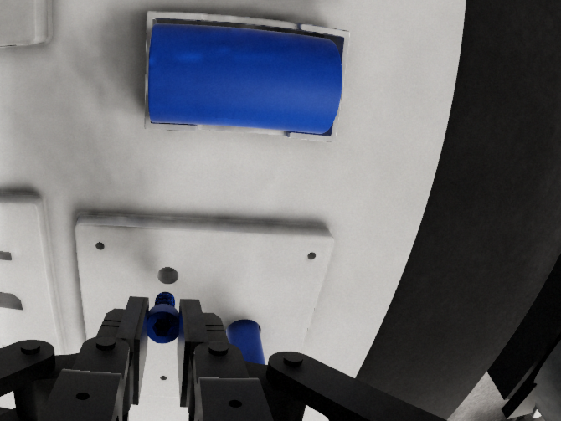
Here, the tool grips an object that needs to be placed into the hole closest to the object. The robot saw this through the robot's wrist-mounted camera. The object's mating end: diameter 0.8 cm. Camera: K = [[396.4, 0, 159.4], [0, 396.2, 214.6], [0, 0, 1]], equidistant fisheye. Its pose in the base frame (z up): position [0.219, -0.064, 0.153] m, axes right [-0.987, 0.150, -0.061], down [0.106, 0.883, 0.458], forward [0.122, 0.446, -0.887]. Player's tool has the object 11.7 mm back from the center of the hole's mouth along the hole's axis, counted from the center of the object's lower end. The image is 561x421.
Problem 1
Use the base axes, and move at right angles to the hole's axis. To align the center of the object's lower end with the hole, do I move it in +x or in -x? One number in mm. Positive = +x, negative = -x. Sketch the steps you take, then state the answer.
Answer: Move right ≈ 0.3 mm, along [-0.98, 0.20, 0.00]
Move away from the camera ≈ -4.3 mm, along [0.20, 0.98, 0.00]
x: 0.3 × -0.98 + -4.3 × 0.2 = -1.2 mm
So: -1.2
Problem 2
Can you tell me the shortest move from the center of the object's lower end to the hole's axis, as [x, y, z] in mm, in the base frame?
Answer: [-1.1, -4.1, 0.0]
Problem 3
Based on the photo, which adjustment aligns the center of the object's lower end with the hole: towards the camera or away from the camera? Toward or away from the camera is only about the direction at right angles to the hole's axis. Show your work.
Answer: Leading end at (165, 300), hole at (167, 275)
Gap along the axis ≈ 11.7 mm
Pushed straight in, it lands at (166, 283)
Its miss has a component of 7.9 px away from the camera
Scale that way ≈ 1.84 px/mm
Offset = 7.9 / 1.84 = 4.3 mm
So: Towards
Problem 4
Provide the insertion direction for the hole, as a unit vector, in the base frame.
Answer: [0.00, 0.00, -1.00]
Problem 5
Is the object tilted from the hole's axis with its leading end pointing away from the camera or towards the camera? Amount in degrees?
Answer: Away, 20°
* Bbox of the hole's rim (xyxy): [157, 267, 178, 284]
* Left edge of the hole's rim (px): (157, 275)
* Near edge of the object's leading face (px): (165, 291)
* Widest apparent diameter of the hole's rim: 21 px
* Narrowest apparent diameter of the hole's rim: 16 px
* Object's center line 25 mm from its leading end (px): (163, 324)
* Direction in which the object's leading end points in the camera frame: [0.04, -0.13, 0.99]
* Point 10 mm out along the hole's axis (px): (166, 290)
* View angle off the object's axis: 20°
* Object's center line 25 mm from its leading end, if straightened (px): (161, 343)
